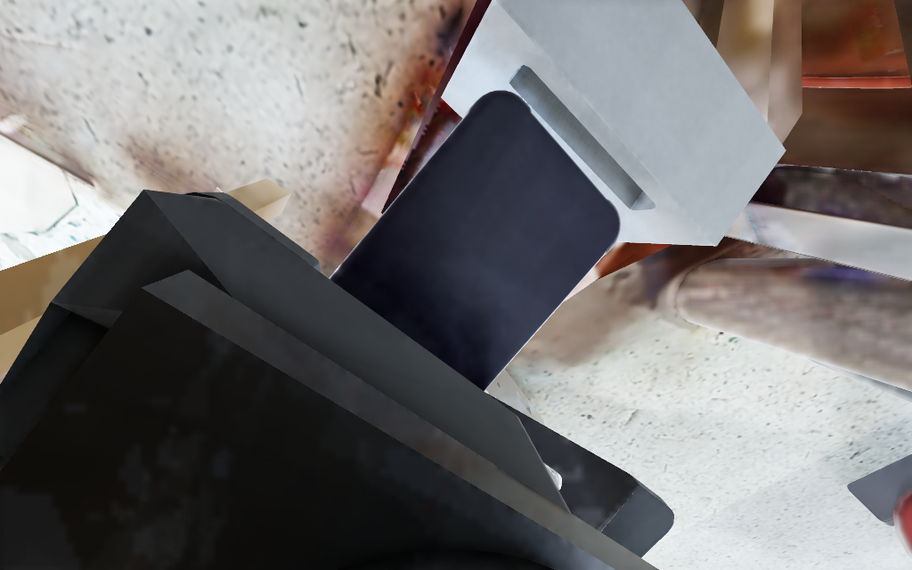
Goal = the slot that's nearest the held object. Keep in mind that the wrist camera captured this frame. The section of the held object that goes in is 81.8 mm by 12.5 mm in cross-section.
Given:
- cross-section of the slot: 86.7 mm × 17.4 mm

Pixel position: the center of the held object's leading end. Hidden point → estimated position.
[567, 157]
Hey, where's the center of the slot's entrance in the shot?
[585, 146]
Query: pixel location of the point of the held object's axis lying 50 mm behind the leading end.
[485, 251]
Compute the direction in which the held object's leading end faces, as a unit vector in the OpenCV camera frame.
[0.65, -0.76, -0.04]
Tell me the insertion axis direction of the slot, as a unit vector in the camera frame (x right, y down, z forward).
[0.60, -0.80, 0.02]
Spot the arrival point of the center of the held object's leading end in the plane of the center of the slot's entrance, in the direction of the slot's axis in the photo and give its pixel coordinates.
[588, 128]
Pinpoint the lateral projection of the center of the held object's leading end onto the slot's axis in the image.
[565, 173]
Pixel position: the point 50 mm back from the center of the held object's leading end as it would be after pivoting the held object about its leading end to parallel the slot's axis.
[493, 256]
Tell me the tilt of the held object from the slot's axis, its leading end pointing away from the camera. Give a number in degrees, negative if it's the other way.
-3
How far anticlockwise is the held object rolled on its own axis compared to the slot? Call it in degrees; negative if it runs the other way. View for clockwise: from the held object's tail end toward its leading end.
-1
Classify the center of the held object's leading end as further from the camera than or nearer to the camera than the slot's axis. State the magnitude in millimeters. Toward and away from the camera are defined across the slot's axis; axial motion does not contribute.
nearer, 12 mm
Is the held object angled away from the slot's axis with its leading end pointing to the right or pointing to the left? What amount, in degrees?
right, 4°
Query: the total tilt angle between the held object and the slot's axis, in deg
6°
